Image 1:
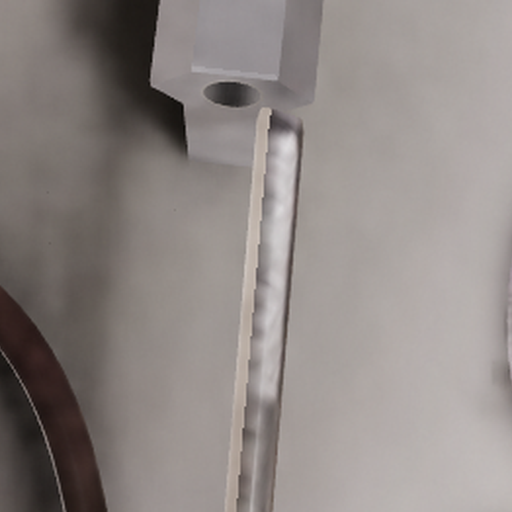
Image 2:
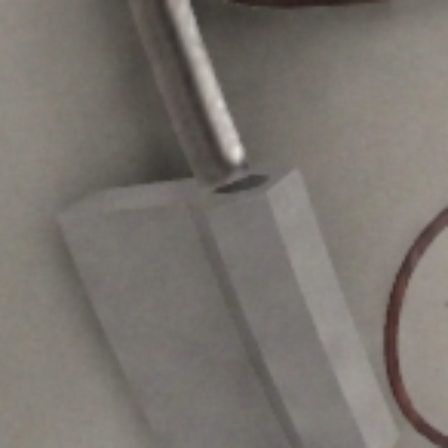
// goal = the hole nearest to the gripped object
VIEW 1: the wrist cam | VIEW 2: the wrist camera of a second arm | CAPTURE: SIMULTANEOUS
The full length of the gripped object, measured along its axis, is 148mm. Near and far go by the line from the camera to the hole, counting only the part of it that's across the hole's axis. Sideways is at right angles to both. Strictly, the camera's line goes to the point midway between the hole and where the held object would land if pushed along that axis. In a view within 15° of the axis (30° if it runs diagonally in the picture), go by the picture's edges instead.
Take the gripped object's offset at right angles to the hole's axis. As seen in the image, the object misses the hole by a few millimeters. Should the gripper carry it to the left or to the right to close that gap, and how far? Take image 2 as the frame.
To the right, 2.0 mm
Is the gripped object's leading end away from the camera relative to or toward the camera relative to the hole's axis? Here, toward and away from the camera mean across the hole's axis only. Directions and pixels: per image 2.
Toward
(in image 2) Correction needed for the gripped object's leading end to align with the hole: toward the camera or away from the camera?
Away
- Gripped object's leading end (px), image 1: (280, 108)
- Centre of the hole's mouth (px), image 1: (232, 94)
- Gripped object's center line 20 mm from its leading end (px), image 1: (266, 274)
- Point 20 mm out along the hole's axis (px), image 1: (214, 257)
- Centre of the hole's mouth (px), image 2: (239, 183)
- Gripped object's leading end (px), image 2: (228, 188)
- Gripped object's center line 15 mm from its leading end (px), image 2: (191, 95)
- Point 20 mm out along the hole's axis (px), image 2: (202, 61)
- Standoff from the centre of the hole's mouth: 1.6 mm
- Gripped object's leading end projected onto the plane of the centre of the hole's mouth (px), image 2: (231, 198)
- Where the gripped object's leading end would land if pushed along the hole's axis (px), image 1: (281, 95)
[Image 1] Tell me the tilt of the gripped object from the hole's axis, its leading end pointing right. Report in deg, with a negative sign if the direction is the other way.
-1
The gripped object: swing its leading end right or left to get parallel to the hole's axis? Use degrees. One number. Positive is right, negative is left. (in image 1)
1
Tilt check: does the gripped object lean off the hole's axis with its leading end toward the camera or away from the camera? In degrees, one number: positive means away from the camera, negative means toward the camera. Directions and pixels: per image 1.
-5
